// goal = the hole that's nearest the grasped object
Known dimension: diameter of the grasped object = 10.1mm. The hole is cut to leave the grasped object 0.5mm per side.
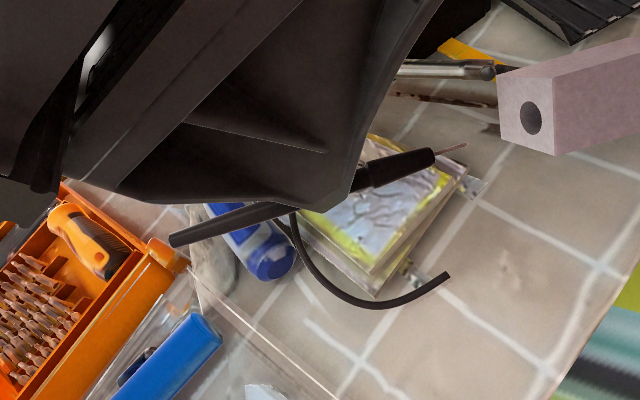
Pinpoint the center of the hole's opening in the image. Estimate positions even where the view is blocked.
(530, 118)
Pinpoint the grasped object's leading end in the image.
(468, 143)
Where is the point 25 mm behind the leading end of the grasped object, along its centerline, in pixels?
(400, 166)
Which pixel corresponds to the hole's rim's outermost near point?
(541, 115)
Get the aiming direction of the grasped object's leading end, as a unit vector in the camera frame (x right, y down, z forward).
[0.95, -0.31, -0.05]
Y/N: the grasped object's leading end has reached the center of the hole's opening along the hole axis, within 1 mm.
no
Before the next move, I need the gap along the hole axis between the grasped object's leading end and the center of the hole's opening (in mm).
17.9 mm
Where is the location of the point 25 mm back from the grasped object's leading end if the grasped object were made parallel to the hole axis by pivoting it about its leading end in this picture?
(400, 163)
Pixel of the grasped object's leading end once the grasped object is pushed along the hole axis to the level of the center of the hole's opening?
(517, 129)
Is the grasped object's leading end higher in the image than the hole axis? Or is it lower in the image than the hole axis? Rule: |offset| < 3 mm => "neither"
neither
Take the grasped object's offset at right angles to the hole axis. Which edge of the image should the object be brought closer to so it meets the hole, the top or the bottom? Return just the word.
top
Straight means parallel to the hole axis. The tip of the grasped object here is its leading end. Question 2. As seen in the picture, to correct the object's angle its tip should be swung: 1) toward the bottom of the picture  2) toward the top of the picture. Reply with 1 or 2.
1
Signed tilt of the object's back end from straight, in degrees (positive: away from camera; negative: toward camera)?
+4°
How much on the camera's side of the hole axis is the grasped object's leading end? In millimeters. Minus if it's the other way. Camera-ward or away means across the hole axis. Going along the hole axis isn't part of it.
-8.8
